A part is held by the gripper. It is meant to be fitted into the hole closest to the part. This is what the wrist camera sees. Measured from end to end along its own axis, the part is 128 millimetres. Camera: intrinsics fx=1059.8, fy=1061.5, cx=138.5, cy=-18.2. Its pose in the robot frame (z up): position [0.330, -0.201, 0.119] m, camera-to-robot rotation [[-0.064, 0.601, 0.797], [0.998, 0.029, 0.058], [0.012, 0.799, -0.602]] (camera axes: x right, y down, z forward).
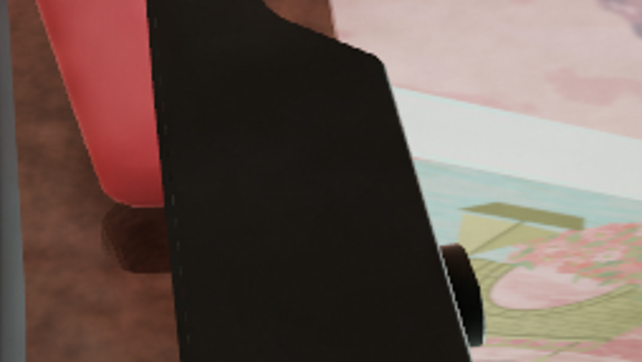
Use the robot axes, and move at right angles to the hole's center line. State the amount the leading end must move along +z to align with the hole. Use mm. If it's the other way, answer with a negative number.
3.6
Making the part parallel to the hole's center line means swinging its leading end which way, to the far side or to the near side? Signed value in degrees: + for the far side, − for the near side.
0
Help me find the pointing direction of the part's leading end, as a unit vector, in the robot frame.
[0.98, 0.21, 0.00]
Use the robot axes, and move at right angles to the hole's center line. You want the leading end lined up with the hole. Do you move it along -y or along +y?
+y
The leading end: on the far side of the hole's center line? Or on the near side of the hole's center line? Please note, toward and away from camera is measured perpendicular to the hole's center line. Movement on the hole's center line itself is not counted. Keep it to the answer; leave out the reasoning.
Far side
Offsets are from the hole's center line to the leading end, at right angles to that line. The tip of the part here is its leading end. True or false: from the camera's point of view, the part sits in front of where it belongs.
False
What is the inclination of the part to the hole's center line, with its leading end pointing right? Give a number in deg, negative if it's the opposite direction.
-1
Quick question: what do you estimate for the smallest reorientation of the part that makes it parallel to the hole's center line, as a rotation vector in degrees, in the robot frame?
[0, 0, 1]
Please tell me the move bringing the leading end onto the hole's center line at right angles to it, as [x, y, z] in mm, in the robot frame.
[-0.3, 1.3, 3.6]
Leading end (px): [163, 198]
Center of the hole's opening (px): [177, 229]
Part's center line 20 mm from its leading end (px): [141, 121]
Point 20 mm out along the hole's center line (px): [153, 156]
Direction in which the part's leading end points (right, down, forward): [0.15, 0.60, 0.79]
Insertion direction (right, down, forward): [0.16, 0.59, 0.79]
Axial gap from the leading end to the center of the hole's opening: 1.5 mm
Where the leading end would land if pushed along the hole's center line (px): [165, 203]
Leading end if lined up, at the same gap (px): [175, 224]
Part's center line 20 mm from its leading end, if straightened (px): [138, 122]
